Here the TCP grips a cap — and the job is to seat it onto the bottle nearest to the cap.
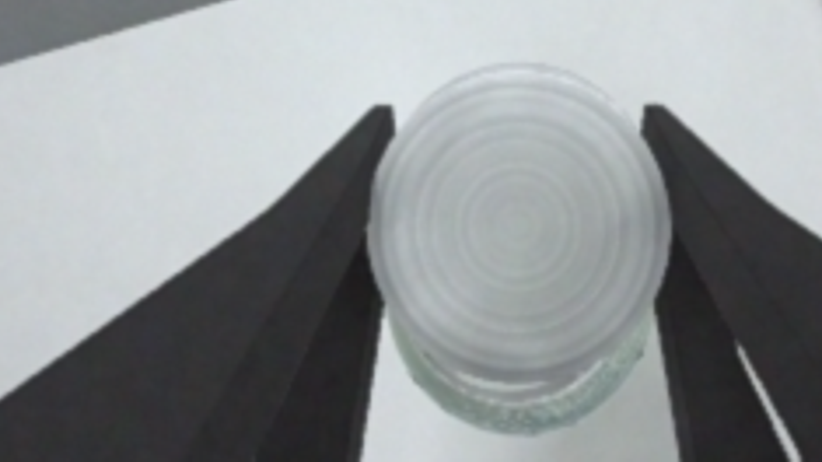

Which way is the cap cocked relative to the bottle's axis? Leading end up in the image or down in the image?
up
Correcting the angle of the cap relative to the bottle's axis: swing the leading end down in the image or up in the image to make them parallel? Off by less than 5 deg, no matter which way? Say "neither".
down
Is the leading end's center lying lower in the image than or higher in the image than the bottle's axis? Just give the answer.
higher
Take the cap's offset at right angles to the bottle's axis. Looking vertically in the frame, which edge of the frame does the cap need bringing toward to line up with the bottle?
The bottom edge
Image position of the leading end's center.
(519, 201)
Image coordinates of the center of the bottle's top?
(507, 264)
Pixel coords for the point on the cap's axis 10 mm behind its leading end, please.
(518, 220)
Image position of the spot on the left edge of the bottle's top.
(398, 265)
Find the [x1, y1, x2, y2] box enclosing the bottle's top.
[398, 153, 616, 391]
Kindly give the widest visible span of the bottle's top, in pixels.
238
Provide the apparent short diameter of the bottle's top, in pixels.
218
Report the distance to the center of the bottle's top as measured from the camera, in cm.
12.5 cm
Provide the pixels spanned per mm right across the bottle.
6.3
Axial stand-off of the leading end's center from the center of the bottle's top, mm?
Unclear when looking along the axis: probably 10 to 24 mm. A side view would help.
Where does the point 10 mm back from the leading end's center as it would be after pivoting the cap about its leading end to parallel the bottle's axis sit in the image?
(515, 191)
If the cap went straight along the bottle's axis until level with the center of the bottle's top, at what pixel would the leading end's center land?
(523, 213)
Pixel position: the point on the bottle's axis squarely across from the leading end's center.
(500, 258)
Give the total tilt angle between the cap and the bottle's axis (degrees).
22
